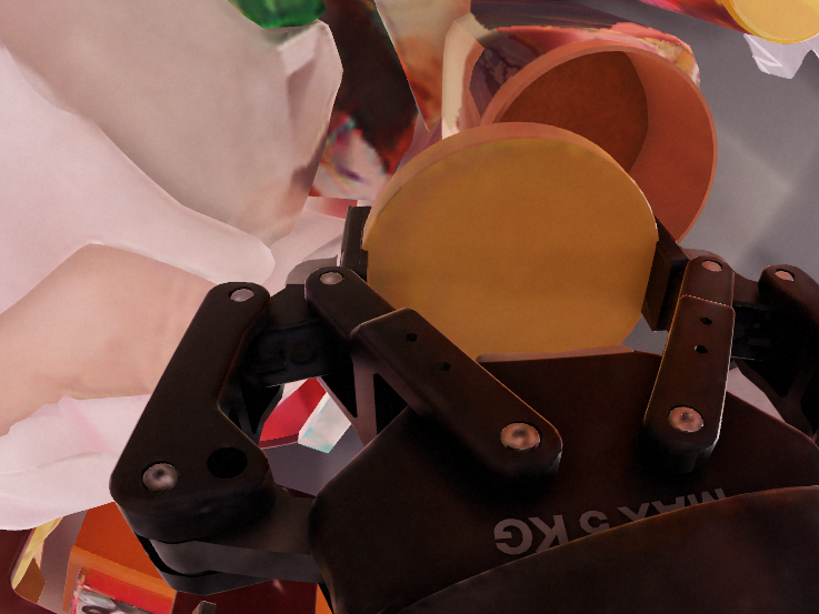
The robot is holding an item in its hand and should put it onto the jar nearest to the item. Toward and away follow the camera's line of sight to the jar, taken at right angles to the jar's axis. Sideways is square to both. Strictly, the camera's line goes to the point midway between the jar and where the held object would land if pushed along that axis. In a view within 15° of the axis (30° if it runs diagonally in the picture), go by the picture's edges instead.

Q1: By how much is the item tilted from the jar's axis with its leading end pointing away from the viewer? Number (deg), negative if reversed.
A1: 1.5
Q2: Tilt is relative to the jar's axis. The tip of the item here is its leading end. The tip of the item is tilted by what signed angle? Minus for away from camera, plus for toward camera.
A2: -1.5°
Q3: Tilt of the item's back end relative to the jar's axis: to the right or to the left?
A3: left
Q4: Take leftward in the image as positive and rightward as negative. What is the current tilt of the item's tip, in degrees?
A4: -1.6°
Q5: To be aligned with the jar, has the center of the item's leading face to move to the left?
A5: no
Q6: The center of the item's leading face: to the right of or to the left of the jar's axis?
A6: left
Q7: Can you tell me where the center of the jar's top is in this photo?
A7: [605, 177]
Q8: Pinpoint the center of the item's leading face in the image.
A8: [507, 264]
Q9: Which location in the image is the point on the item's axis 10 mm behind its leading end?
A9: [514, 284]
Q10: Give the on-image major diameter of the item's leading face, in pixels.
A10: 290 px
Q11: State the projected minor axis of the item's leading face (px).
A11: 246 px
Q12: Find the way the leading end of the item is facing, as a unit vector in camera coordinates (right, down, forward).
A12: [-0.03, -0.42, 0.91]
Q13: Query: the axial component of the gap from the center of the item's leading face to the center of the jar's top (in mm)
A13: 9.7 mm
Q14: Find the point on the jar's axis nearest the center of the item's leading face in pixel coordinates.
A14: [618, 191]
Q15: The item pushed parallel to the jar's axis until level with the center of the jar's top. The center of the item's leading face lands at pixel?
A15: [500, 246]
